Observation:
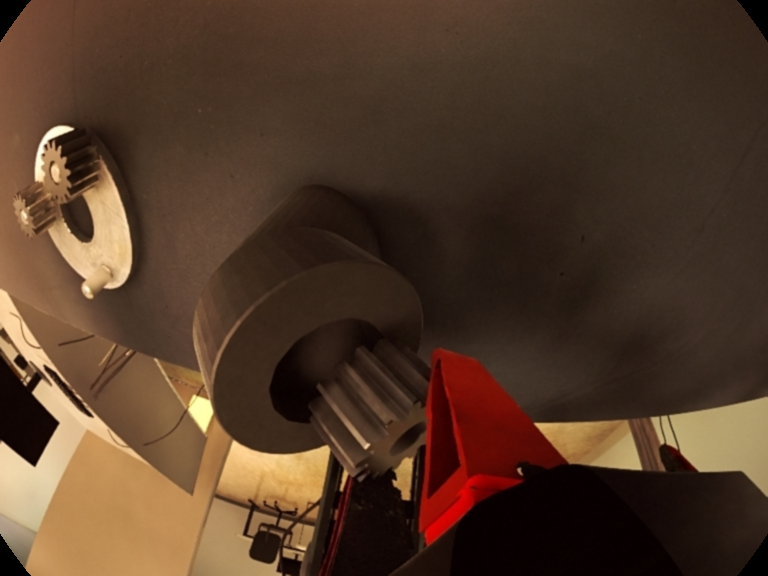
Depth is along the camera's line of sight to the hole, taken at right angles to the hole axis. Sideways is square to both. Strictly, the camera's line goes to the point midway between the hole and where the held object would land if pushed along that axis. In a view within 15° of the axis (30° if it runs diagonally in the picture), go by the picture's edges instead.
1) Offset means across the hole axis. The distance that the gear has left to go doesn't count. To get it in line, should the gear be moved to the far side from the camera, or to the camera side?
To the camera side, 11.5 mm.
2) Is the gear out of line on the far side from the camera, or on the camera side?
On the far side from the camera, 11.5 mm.
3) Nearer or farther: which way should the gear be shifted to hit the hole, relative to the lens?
Nearer
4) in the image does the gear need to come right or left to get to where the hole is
left
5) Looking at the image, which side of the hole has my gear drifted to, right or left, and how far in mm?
Right, 5.0 mm
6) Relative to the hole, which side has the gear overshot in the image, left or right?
Right
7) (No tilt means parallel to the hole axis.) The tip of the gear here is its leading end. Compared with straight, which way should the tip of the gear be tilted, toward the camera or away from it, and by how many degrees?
Away from the camera, 4°
